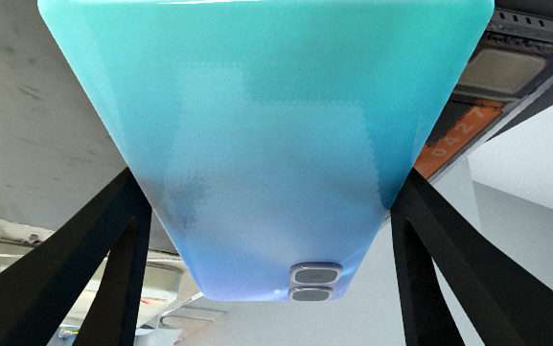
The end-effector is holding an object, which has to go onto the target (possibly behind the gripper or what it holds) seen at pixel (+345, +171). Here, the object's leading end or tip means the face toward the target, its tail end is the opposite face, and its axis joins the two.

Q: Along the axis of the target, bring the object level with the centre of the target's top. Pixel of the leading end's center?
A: (276, 168)
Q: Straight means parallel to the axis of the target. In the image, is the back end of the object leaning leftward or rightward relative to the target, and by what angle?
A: Rightward, 4°
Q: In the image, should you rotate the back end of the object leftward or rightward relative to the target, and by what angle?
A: Leftward, 4°
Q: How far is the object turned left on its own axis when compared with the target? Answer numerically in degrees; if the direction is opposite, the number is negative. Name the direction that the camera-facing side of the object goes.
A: +9
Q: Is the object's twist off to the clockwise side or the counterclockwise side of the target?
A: counterclockwise
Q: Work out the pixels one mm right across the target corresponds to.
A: 2.8
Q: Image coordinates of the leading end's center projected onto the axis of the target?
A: (347, 231)
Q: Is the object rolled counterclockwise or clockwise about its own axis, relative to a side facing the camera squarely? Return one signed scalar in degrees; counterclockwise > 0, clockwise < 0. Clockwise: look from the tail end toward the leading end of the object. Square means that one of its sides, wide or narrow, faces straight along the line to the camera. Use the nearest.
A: +1
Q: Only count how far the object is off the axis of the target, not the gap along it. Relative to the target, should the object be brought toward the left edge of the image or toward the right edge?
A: It should be brought toward the right edge.
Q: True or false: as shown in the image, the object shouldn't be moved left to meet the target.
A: True
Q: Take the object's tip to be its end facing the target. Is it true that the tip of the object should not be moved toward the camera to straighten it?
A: No
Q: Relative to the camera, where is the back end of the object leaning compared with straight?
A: Toward the camera
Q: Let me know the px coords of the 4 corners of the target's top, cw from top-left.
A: (280, 74), (506, 111), (380, 222), (251, 207)
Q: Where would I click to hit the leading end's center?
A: (271, 227)
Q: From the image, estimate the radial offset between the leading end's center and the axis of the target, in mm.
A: 25.0
